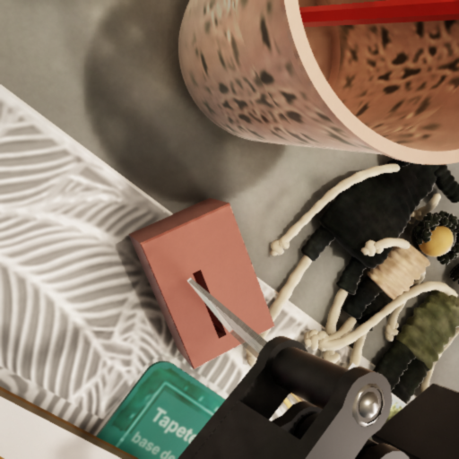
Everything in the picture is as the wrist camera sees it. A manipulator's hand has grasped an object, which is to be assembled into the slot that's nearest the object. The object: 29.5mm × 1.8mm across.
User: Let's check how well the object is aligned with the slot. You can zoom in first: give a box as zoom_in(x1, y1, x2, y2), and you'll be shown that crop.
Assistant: zoom_in(160, 260, 290, 390)
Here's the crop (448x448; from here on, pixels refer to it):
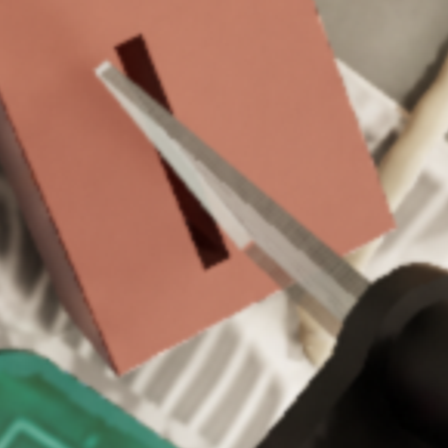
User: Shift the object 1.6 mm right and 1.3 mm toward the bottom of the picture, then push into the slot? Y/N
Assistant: No. Twist the object 16° clockwise, as seen from its rear end. Then make that move, and slide it straight in.
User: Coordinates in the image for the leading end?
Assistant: (168, 150)
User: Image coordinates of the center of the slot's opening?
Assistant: (173, 154)
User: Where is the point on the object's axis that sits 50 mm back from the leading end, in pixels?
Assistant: (321, 289)
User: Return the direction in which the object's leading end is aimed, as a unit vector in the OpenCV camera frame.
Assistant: [-0.33, -0.14, 0.93]
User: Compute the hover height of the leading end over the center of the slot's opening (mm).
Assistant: 2.7 mm
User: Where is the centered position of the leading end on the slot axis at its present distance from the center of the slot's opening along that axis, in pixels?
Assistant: (180, 159)
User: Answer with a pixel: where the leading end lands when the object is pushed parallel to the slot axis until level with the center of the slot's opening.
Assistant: (161, 144)
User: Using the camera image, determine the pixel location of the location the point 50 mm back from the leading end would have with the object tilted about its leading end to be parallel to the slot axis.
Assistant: (334, 286)
